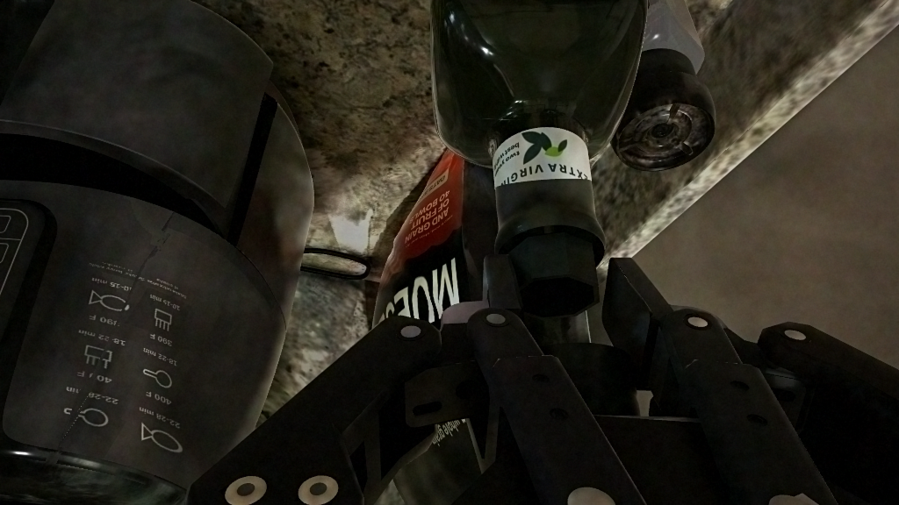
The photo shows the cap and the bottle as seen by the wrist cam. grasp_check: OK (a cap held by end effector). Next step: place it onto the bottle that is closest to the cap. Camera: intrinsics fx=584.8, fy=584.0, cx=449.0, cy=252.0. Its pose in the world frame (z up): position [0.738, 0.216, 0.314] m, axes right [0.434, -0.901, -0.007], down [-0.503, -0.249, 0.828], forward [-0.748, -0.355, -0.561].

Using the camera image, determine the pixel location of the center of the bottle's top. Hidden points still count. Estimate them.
[555, 298]
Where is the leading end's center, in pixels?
[569, 364]
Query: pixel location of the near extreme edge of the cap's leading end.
[567, 342]
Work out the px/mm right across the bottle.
3.7
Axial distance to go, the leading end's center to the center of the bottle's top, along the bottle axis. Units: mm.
20 mm
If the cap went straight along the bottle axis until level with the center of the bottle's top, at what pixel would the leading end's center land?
[561, 298]
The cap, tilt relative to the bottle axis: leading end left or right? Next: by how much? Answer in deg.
Right, 1.0 deg
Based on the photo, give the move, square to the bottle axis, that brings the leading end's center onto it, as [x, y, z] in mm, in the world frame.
[-1.0, 1.5, 0.0]
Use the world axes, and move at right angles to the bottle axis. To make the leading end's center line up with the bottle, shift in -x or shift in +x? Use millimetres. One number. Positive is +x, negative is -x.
-1
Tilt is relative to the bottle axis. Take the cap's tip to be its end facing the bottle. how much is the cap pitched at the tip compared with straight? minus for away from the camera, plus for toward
+4.0°
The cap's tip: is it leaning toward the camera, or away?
toward
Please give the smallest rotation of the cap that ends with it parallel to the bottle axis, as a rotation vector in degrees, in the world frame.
[-2, 4, 0]
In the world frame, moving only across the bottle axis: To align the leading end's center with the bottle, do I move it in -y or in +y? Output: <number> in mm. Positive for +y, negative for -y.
2
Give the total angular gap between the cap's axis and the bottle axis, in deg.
4.1 deg
